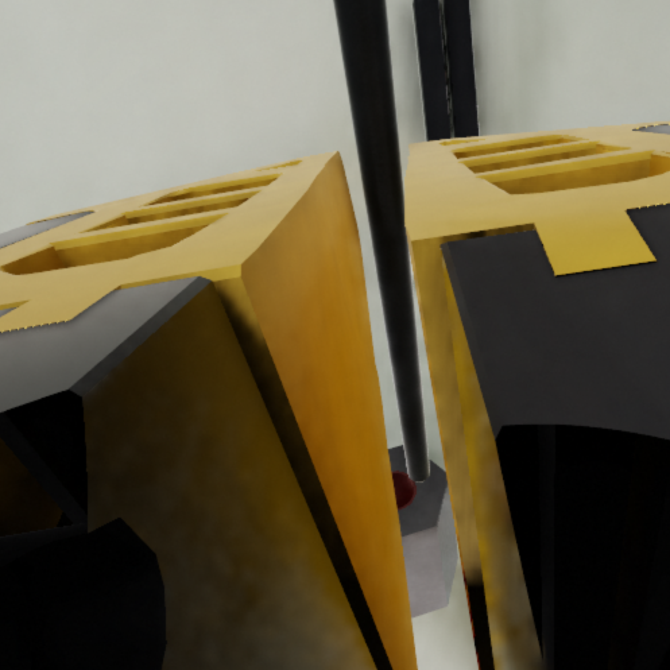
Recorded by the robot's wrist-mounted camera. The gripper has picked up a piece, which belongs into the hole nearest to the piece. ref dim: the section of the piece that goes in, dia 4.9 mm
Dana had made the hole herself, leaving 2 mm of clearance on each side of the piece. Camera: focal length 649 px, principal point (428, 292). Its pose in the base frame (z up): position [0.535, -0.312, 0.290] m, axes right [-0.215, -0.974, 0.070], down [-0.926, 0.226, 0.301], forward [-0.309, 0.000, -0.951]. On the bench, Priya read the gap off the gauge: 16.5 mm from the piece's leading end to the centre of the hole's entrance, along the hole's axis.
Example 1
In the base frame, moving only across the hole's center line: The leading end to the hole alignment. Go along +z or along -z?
-z
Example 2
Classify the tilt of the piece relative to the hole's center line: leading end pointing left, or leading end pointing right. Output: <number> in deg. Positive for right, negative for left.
-1.3
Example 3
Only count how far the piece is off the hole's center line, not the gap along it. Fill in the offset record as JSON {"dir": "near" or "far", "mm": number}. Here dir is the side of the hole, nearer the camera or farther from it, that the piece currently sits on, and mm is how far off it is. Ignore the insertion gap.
{"dir": "near", "mm": 8}
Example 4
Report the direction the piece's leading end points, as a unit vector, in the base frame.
[-0.93, 0.11, -0.34]
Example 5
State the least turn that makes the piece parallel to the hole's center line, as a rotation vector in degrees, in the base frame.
[-1, -5, 1]
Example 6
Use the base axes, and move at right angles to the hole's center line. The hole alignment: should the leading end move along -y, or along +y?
+y
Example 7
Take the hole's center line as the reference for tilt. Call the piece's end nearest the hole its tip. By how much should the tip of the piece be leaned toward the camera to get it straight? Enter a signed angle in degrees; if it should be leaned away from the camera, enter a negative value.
-4.7°
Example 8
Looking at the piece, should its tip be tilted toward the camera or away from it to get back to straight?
away
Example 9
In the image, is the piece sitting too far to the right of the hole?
Yes
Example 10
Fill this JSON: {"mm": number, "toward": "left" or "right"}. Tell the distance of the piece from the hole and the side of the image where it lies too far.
{"mm": 6, "toward": "right"}
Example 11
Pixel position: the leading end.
(419, 476)
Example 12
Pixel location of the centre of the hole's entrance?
(394, 490)
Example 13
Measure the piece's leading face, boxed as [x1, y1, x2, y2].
[408, 467, 430, 485]
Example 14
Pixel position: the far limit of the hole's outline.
(391, 473)
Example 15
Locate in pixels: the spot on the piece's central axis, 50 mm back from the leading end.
(394, 275)
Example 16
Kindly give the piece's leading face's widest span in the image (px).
22 px
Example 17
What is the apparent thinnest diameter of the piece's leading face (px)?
18 px
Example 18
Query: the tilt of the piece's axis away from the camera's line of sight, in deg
36.5 degrees
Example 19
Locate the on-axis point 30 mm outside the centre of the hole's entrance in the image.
(377, 409)
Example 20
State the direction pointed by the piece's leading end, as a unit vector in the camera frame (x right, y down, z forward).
[0.07, 0.79, 0.61]
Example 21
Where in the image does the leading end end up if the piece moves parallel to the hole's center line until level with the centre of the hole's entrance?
(425, 517)
